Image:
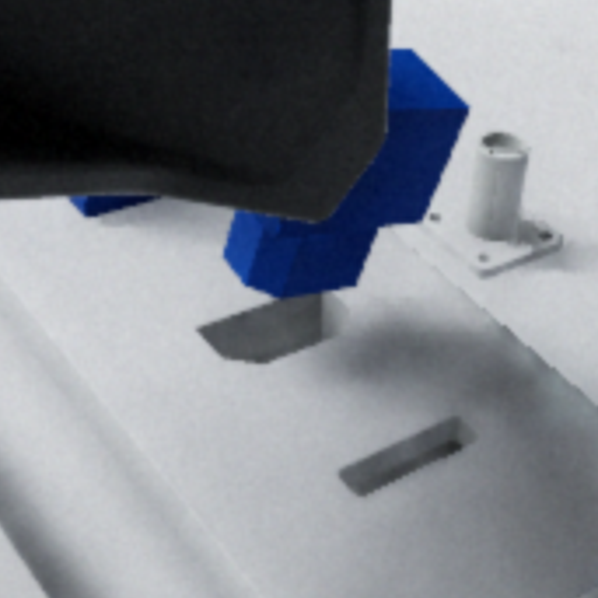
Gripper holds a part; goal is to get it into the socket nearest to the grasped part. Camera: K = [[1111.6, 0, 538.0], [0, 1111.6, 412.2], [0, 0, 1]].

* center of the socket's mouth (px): [282, 325]
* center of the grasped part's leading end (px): [300, 270]
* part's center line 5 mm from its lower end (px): [312, 237]
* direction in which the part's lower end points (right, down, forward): [-0.40, 0.69, 0.60]
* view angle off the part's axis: 55 degrees
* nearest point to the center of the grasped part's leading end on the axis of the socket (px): [282, 267]
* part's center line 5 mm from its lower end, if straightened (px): [301, 235]
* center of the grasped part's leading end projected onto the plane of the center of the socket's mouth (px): [300, 328]
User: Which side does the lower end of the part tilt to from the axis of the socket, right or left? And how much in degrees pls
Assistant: left, 15 degrees
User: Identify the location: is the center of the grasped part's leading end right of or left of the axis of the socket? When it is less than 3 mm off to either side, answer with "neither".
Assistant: neither
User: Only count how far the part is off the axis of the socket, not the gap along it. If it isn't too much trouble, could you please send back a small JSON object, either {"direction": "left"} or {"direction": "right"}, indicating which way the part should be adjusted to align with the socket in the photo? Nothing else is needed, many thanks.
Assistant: {"direction": "left"}
